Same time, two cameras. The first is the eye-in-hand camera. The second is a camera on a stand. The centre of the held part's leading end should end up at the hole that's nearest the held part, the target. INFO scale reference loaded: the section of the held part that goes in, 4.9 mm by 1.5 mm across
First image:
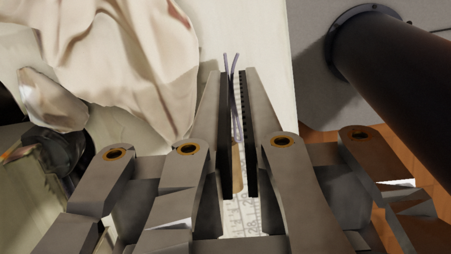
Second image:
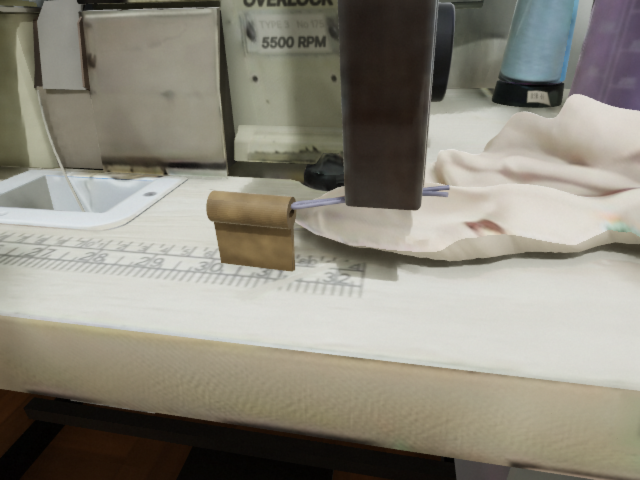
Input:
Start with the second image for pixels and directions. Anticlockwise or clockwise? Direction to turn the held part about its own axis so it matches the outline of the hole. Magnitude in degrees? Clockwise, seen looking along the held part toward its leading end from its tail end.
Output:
Hard to tell from this view: somewhere between 22.0° clockwise and 7.0° anticlockwise. I'd look again from closer, or from another side.
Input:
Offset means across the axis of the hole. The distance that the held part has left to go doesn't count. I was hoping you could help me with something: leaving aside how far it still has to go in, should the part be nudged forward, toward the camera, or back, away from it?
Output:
back
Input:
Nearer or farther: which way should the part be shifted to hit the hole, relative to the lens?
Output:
Farther
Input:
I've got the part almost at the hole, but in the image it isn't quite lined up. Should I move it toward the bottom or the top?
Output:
bottom
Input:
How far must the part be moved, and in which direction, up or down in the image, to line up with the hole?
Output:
2.4 mm down
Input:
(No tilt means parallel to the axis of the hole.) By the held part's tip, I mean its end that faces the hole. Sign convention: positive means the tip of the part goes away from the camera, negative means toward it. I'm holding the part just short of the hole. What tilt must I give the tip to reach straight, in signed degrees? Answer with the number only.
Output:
-4.5
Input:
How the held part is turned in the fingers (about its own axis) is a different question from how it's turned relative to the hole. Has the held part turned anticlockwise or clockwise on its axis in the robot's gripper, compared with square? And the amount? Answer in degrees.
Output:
Can't tell exactly from this view: somewhere between 21.0° clockwise and 8.0° anticlockwise. I'd look again from closer, or from another side.
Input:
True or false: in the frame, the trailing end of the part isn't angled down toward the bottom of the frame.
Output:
True
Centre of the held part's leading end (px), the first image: [239, 142]
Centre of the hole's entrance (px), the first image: [227, 141]
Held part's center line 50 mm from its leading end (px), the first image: [227, 54]
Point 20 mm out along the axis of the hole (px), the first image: [222, 107]
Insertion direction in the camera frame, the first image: [0.12, 0.89, 0.45]
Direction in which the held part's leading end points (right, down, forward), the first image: [0.13, 0.78, 0.61]
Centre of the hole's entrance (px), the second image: [291, 213]
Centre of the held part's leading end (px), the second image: [291, 206]
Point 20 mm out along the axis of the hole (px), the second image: [347, 217]
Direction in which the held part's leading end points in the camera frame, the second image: [-0.95, 0.08, 0.30]
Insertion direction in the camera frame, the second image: [-0.97, -0.10, 0.22]
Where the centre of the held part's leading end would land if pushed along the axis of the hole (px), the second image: [285, 205]
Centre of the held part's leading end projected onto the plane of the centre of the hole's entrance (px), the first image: [239, 145]
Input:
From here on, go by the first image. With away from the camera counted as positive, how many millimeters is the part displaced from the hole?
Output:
-6.0 mm
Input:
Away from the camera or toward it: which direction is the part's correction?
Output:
Away from the camera.
